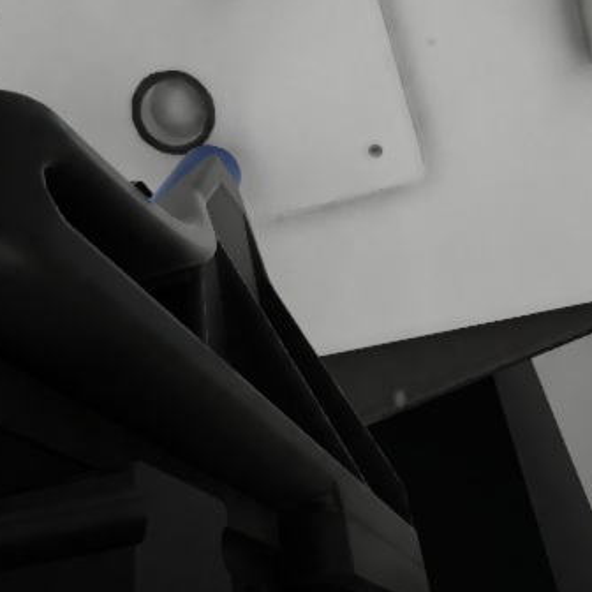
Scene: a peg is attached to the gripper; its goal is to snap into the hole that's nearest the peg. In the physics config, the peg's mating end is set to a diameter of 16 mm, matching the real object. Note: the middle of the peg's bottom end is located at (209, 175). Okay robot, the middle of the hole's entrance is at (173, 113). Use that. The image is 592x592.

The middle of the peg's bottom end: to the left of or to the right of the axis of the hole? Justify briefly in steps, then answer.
Leading end at (209, 175), hole at (173, 113)
Gap along the axis ≈ 5.3 mm
Pushed straight in, it lands at (214, 168)
Its miss has a component of 39.7 px to the right
Scale that way ≈ 3.83 px/mm
Offset = 39.7 / 3.83 = 10.4 mm
Answer: right

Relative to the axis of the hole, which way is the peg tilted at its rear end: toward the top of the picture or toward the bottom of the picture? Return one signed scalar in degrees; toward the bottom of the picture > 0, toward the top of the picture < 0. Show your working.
Leading end at (209, 175)
10 mm back along its center line: (201, 188)
If it were straight, that would be at (201, 188)
The difference has a component of 0.8 px toward the top of the picture
At about 3.99 px/mm, that's 0.8 / 3.99 = 0.2 mm
Its rear end leans asin(0.2 / 10) = 1° that way, so its leading end points toward the bottom of the picture
Answer: -1

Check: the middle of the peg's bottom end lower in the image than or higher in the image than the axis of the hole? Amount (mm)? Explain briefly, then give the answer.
Leading end at (209, 175), hole at (173, 113)
Gap along the axis ≈ 5.3 mm
Pushed straight in, it lands at (214, 168)
Its miss has a component of 53.8 px toward the bottom of the picture
Scale that way ≈ 3.78 px/mm
Offset = 53.8 / 3.78 = 14.2 mm
Answer: lower, 14.2 mm
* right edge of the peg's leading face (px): (241, 177)
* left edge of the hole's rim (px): (140, 112)
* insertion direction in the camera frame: [0.16, -0.30, 0.94]
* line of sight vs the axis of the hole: 20°
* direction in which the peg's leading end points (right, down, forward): [0.15, -0.28, 0.95]
